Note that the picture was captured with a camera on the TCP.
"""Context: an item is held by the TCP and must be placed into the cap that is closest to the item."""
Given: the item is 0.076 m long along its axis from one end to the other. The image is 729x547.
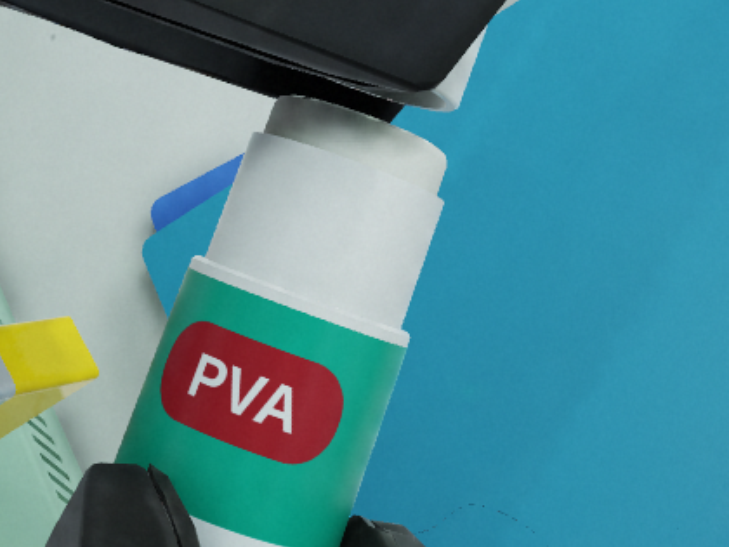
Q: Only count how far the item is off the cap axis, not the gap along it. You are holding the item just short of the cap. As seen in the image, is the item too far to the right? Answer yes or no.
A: Yes
